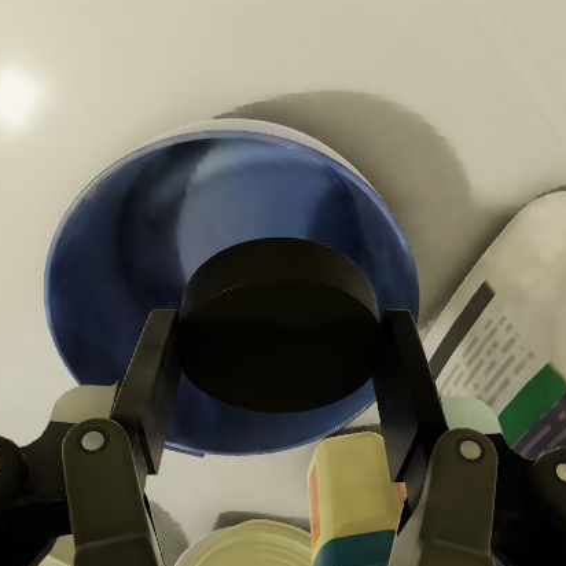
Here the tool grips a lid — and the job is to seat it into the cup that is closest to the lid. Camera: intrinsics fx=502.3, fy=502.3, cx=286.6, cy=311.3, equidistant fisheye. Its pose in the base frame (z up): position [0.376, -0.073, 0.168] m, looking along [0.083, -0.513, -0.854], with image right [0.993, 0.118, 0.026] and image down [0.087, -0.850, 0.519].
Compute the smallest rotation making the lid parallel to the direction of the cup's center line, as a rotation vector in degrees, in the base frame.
[-14, -1, 0]
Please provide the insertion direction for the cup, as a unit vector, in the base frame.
[0.00, 0.00, -1.00]
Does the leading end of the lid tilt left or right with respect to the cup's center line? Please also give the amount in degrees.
Left, 1°
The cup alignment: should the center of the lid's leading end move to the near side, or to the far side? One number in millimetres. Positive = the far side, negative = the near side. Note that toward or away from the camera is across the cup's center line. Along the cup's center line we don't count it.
+8
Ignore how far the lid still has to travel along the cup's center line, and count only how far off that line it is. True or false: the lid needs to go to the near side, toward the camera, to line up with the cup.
False
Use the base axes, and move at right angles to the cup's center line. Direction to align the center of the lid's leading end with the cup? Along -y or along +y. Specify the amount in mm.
-y, 9 mm
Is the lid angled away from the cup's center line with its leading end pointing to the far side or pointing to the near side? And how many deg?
Near side, 14°
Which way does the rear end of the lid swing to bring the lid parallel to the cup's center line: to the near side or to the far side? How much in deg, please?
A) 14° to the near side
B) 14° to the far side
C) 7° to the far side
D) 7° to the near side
A
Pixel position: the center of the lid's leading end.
(279, 313)
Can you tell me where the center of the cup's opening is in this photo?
(226, 324)
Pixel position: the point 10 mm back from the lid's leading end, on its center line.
(279, 343)
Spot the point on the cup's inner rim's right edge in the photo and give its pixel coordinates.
(409, 335)
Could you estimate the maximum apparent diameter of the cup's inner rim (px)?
364 px
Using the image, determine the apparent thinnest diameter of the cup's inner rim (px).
313 px
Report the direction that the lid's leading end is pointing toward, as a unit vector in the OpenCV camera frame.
[-0.02, -0.72, 0.70]
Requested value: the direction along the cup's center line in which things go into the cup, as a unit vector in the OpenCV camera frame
[-0.03, -0.52, 0.85]
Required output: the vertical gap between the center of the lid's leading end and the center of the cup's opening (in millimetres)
6 mm
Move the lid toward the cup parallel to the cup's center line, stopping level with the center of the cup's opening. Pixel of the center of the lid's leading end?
(278, 301)
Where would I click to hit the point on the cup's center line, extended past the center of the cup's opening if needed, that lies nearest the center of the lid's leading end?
(224, 338)
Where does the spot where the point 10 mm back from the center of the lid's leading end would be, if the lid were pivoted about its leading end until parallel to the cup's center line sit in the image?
(279, 335)
